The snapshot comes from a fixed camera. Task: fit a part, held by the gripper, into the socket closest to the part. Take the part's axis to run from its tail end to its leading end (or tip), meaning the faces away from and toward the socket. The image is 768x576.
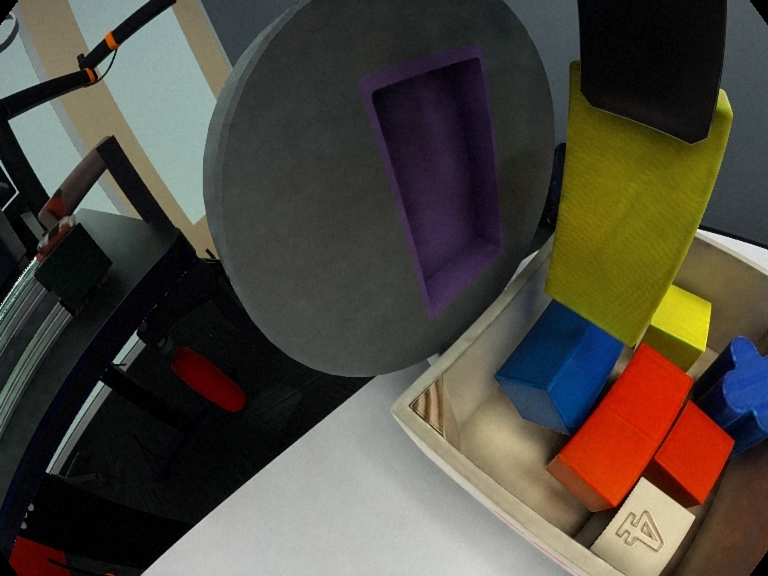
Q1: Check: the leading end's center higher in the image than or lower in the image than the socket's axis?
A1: Higher
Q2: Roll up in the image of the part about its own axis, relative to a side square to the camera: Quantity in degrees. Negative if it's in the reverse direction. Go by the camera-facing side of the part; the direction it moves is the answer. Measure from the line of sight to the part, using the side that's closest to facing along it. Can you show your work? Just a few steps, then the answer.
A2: Across its leading end, its midline runs from (565, 265) to (593, 55)
Square to the camera, that would run from (544, 282) to (609, 66)
So it's rolled about 27° down in the image
=> -27
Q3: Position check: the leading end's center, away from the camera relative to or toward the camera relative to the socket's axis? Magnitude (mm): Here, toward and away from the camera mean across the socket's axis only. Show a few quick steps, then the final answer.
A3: Leading end at (583, 176), socket at (456, 191)
Gap along the axis ≈ 25.8 mm
Pushed straight in, it lands at (498, 152)
Its miss has a component of 30.6 px away from the camera
Scale that way ≈ 2.19 px/mm
Offset = 30.6 / 2.19 = 14.0 mm
=> Away, 14.0 mm
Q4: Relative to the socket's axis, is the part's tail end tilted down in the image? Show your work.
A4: Leading end at (583, 176)
20 mm back along its center line: (658, 210)
If it were straight, that would be at (659, 206)
The difference has a component of 4.5 px down in the image
At about 4.42 px/mm, that's 4.5 / 4.42 = 1.0 mm
Its tail end leans asin(1.0 / 20) = 3° that way, so its leading end points up in the image
=> Yes
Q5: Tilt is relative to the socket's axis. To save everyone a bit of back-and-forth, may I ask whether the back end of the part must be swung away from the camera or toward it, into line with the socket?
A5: Toward
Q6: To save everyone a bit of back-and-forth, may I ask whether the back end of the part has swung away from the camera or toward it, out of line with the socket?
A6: Away
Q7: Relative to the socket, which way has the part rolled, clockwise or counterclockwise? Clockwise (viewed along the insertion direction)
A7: Clockwise
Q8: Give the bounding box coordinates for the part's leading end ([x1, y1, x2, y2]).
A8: [540, 54, 611, 293]
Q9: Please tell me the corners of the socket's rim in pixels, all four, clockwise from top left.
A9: (369, 91), (479, 56), (500, 250), (431, 311)
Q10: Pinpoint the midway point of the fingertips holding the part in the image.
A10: (654, 104)
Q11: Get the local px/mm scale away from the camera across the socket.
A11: 2.5
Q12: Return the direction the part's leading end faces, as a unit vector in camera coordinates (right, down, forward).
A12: [-0.61, -0.48, 0.63]
